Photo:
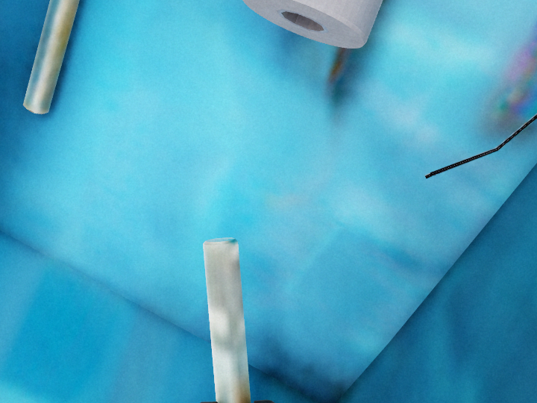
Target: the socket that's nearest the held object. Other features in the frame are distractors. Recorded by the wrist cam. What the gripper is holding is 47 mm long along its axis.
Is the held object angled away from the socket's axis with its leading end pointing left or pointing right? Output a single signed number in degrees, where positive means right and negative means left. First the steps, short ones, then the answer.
Leading end at (220, 239)
20 mm back along its center line: (231, 371)
If it were straight, that would be at (171, 364)
The difference has a component of 57.9 px right
At about 6.69 px/mm, that's 57.9 / 6.69 = 8.7 mm
Its tail end leans asin(8.7 / 20) = 26° that way, so its leading end points left
Final answer: -26
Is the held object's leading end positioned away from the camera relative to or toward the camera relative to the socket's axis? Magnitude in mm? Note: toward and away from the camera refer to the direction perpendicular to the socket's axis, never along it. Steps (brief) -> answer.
Leading end at (220, 239), socket at (302, 21)
Gap along the axis ≈ 33.0 mm
Pushed straight in, it lands at (301, 29)
Its miss has a component of 7.8 px away from the camera
Scale that way ≈ 1.57 px/mm
Offset = 7.8 / 1.57 = 5.0 mm
Final answer: away, 5.0 mm
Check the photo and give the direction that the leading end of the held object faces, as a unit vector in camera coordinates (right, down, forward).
[-0.08, -0.99, -0.08]
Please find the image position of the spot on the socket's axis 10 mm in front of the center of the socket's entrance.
(276, 89)
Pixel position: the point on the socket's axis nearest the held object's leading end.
(216, 242)
